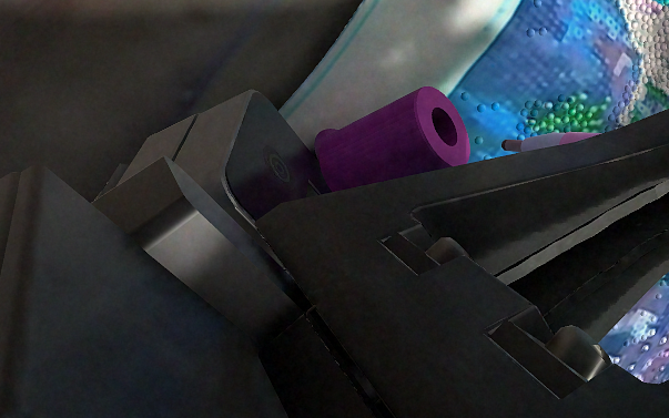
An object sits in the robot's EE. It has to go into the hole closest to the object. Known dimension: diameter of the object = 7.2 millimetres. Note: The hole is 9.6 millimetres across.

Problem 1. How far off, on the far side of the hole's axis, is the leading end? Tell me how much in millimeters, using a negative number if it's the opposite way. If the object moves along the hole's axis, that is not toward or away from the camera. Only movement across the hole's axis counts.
-3
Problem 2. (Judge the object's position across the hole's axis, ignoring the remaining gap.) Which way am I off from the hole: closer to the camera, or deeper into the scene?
Closer to the camera.
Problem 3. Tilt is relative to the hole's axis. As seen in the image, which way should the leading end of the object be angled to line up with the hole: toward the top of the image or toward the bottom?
bottom
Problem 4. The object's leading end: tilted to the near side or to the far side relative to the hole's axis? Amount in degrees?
Far side, 22 degrees
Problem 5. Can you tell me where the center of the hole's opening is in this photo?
[444, 126]
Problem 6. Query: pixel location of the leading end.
[504, 144]
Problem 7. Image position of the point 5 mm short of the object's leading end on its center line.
[522, 146]
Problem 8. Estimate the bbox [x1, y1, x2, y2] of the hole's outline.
[431, 107, 457, 146]
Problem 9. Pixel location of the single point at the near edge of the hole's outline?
[435, 130]
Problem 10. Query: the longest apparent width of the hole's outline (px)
43 px
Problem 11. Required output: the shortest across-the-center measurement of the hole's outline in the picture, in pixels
19 px
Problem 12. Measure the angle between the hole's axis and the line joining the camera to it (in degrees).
63 degrees
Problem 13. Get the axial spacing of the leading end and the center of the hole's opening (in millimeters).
13 mm
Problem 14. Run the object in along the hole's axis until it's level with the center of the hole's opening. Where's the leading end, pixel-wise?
[456, 165]
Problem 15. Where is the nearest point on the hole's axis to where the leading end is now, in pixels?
[491, 104]
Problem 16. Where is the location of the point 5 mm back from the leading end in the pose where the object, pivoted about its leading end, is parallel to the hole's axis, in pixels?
[524, 136]
